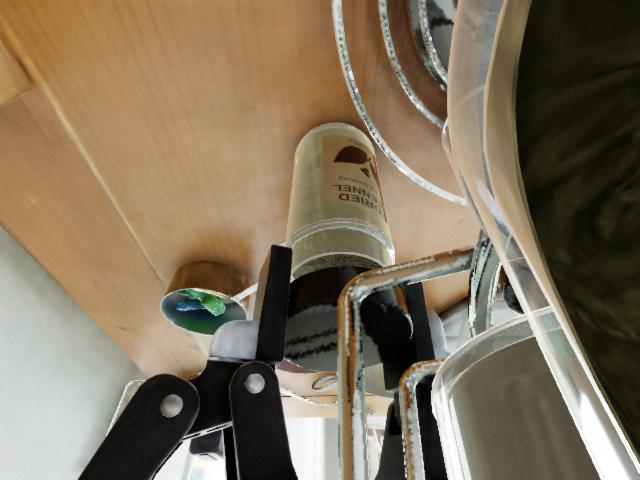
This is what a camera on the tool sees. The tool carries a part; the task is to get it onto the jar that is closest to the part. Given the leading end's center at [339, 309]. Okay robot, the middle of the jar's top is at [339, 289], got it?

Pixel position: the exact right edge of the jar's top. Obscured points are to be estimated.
[395, 287]

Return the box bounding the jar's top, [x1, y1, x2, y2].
[284, 251, 395, 319]

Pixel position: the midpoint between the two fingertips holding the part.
[339, 269]

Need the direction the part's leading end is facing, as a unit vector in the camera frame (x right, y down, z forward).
[-0.05, -0.69, 0.73]

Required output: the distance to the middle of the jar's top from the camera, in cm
12.6 cm

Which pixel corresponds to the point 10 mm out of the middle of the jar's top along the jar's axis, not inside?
[340, 312]

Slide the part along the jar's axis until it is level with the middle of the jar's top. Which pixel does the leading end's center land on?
[339, 289]

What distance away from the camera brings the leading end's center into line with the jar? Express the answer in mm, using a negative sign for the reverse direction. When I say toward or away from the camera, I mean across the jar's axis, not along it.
-0.3

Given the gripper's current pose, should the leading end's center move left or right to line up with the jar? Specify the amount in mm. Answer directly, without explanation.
0.3 mm right

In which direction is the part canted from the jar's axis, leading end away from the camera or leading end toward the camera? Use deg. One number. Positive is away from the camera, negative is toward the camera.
1

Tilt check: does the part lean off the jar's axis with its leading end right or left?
left

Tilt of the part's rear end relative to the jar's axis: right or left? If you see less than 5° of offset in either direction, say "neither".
neither
